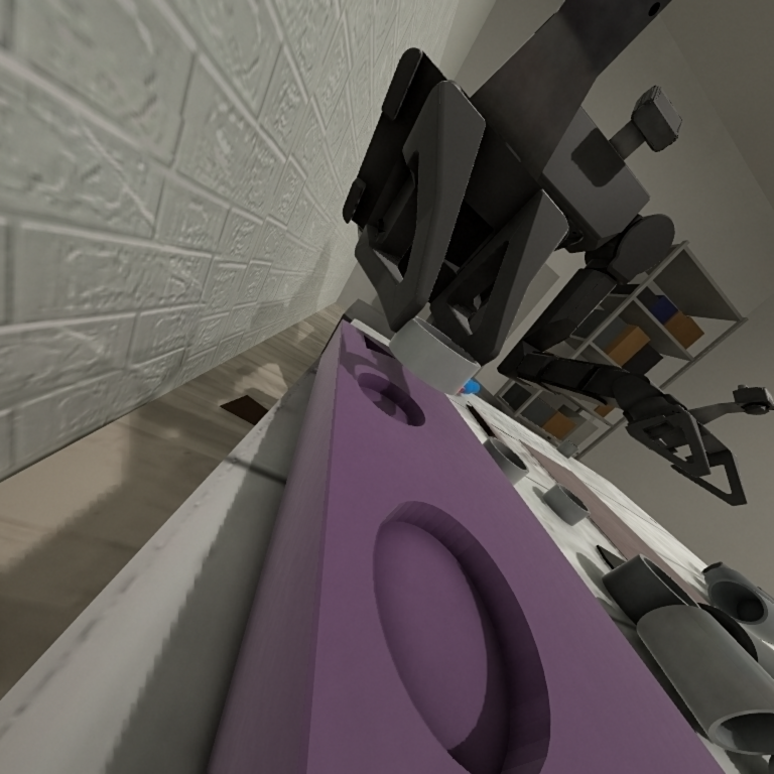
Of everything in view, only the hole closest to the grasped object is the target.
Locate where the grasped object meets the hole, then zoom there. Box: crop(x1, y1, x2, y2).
crop(310, 320, 460, 470)
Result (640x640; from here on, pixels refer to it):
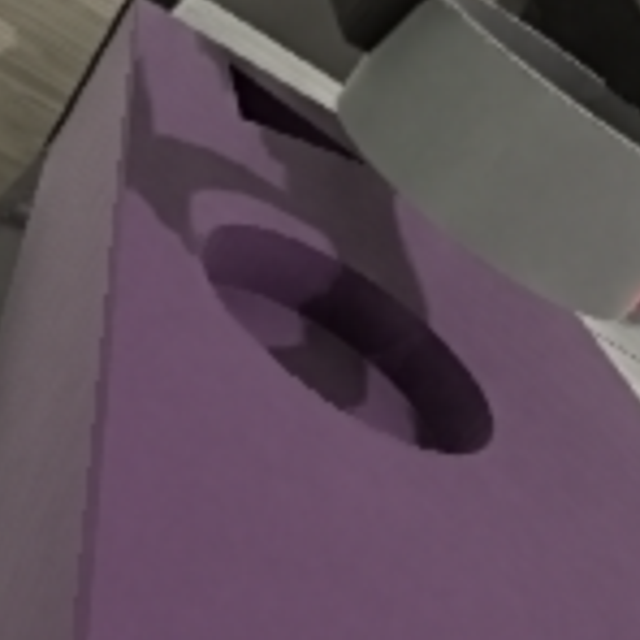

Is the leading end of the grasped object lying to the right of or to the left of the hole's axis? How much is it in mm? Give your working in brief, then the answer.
Bottom at x=484, y=198, hole at x=352, y=330
Gap along the axis ≈ 14.7 mm
Pushed straight in, it lands at x=376, y=343
Its miss has a component of 27.6 px right
Scale that way ≈ 12.38 px/mm
Offset = 27.6 / 12.38 = 2.2 mm
=> Right, 2.2 mm

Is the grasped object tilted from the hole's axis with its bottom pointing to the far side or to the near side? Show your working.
If it were straight, the grasped object would be seen about 80° from end-on
It's seen about 77° from end-on
Its upper end leans 80 - 77 = 3° to the near side, so its bottom points to the far side
=> Far side

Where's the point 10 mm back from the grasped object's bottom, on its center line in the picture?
x=568, y=91

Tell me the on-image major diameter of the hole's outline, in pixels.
351 px

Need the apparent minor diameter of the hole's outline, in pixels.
123 px

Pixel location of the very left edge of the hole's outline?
x=213, y=227

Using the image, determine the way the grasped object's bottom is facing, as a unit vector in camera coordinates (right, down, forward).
[-0.55, 0.74, 0.39]

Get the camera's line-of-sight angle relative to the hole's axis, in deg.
70°

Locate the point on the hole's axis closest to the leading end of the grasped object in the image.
x=459, y=183

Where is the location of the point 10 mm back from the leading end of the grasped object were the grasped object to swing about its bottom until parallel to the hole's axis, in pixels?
x=565, y=89
